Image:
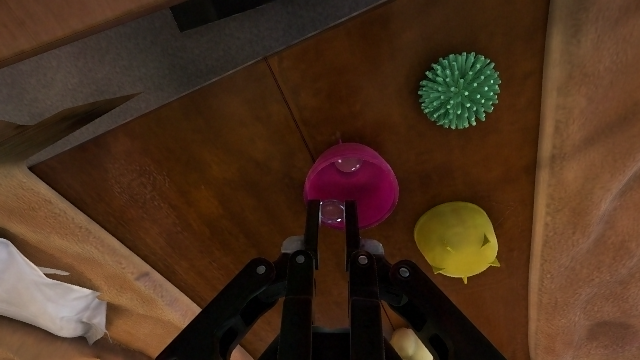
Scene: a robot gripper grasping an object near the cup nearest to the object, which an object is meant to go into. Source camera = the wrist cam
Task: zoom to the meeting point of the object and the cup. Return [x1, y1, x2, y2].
[190, 90, 440, 340]
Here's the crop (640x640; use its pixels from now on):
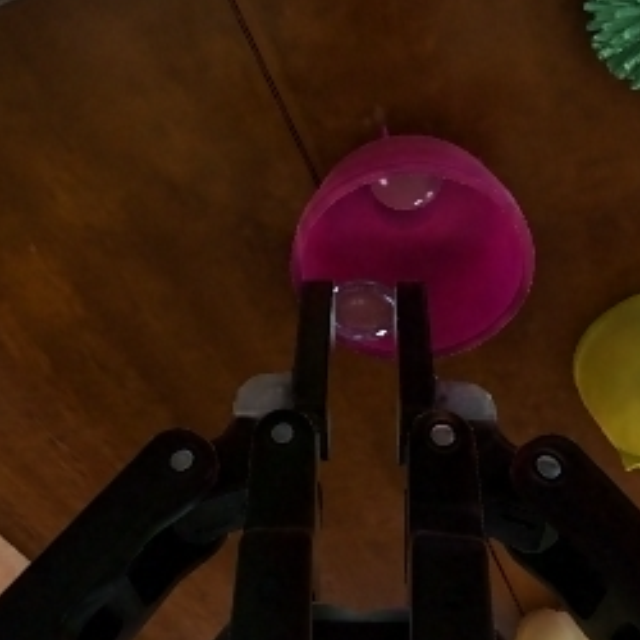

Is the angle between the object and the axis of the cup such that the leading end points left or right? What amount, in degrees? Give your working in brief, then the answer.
Leading end at x=362, y=302
10 mm back along its center line: x=362, y=332
If it were straight, that would be at x=362, y=329
The difference has a component of 0.3 px right
At about 4.26 px/mm, that's 0.3 / 4.26 = 0.1 mm
Its rear end leans asin(0.1 / 10) = 1° that way, so its leading end points left
Final answer: 1° left

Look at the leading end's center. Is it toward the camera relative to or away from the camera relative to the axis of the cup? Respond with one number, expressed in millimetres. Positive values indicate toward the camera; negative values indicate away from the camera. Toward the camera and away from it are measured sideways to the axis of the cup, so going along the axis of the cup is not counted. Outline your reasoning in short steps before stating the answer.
Leading end at x=362, y=302, cup at x=411, y=274
Gap along the axis ≈ 2.1 mm
Pushed straight in, it lands at x=362, y=296
Its miss has a component of 21.6 px away from the camera
Scale that way ≈ 3.24 px/mm
Offset = 21.6 / 3.24 = 6.7 mm
Final answer: -6.7

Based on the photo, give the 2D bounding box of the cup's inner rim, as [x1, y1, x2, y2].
[300, 176, 524, 356]

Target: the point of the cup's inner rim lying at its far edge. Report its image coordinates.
x=412, y=356

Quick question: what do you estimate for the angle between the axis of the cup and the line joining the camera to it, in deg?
37

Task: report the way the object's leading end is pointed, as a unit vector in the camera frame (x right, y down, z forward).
[0.03, -0.62, 0.78]
